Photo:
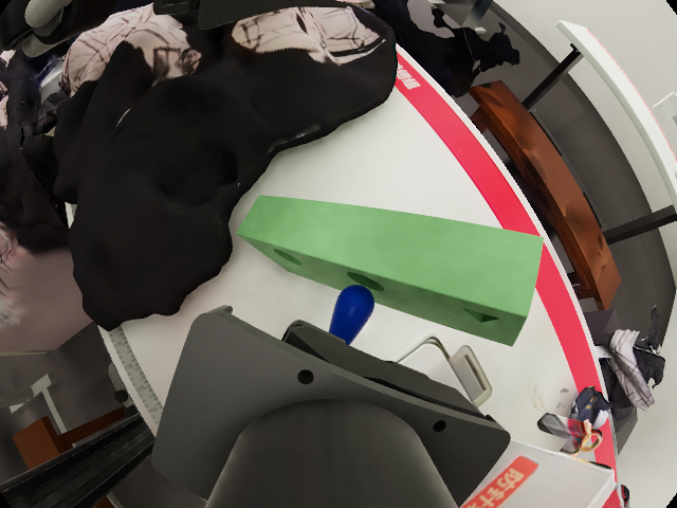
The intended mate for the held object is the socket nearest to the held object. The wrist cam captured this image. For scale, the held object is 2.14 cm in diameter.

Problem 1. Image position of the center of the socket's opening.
(365, 281)
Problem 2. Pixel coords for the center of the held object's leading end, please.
(363, 286)
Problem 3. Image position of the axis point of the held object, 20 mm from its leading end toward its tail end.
(348, 318)
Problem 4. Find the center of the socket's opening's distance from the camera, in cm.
16.4 cm
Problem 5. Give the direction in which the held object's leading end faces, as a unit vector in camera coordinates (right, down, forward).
[0.41, -0.91, 0.02]
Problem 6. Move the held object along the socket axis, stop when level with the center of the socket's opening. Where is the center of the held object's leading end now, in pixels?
(366, 280)
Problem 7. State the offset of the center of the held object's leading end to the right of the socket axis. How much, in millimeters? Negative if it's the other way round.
0
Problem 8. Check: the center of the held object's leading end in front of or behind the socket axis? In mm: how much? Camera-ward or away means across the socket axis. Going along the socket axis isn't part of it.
Can't tell exactly from this view: somewhere between 13 mm in front and 1 mm in front. A closer look or another angle would help.
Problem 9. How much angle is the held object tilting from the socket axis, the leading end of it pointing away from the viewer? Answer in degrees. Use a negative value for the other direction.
-15
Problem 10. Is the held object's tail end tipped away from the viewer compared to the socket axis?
Yes
